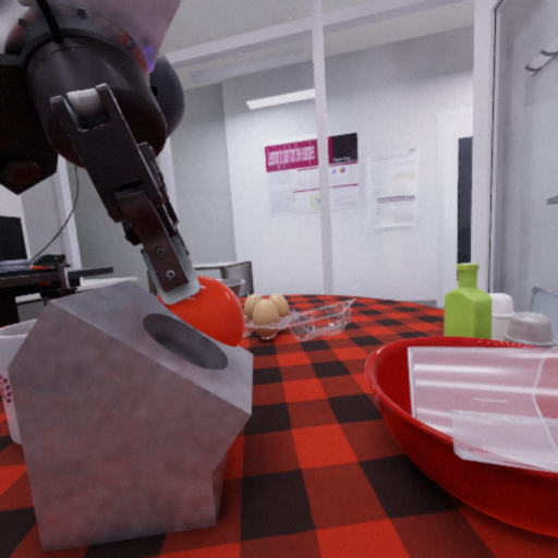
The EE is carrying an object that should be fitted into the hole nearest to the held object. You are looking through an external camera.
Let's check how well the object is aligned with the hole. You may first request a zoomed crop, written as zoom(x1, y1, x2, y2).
zoom(90, 250, 290, 450)
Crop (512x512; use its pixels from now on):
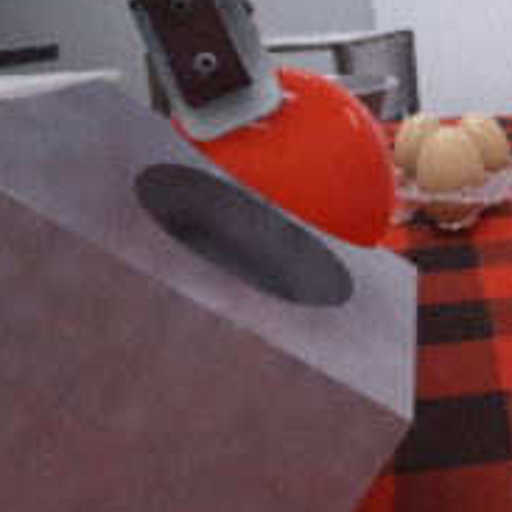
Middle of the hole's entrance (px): (249, 234)
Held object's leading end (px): (275, 183)
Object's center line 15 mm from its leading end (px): (310, 134)
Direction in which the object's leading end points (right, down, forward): [-0.56, 0.82, -0.08]
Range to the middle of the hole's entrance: 19.0 cm
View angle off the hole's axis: 66 degrees

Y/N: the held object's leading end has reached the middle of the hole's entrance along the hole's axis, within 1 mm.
No
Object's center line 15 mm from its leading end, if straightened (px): (308, 134)
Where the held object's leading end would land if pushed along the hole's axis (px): (242, 233)

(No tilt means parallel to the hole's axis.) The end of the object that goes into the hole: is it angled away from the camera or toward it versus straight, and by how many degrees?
Toward the camera, 8°

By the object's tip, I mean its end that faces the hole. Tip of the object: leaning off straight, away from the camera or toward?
Toward

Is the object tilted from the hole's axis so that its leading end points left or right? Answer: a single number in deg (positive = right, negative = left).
-2

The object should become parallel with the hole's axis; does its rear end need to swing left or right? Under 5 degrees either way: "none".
none
